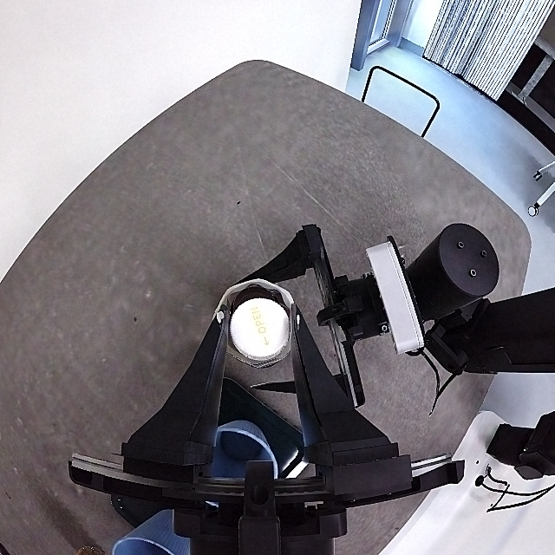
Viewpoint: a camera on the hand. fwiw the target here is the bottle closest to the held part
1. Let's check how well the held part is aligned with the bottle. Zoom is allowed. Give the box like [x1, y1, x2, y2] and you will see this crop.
[190, 270, 330, 410]
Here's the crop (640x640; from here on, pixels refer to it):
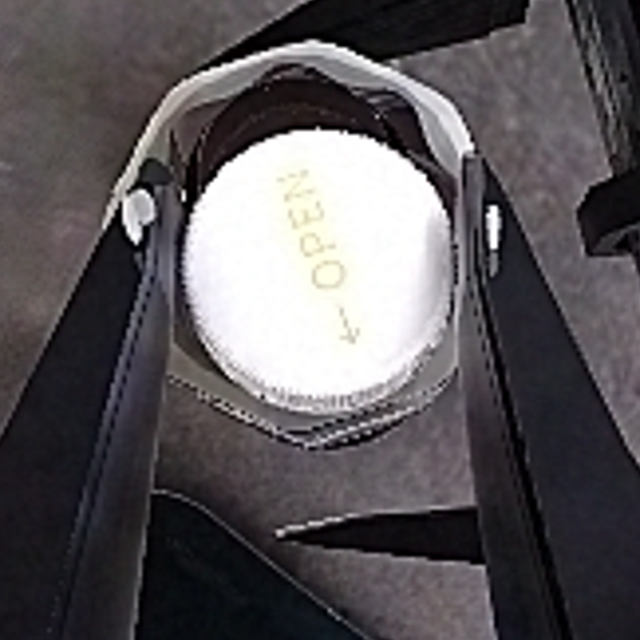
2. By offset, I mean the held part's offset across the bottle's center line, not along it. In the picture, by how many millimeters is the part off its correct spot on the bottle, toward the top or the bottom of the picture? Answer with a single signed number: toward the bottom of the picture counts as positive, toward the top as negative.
+14.7 mm
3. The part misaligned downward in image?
Yes
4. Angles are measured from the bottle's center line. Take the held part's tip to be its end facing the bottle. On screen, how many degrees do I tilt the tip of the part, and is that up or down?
4°, up
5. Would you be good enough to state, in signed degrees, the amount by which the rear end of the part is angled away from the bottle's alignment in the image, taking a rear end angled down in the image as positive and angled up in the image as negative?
-4°
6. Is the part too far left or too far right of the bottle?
right
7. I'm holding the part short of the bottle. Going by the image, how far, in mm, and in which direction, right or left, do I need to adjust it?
3.4 mm, left
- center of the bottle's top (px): [295, 170]
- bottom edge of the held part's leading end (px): [319, 414]
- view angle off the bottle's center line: 13°
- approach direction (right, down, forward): [-0.04, 0.32, 0.95]
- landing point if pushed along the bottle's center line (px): [321, 291]
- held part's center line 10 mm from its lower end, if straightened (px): [319, 275]
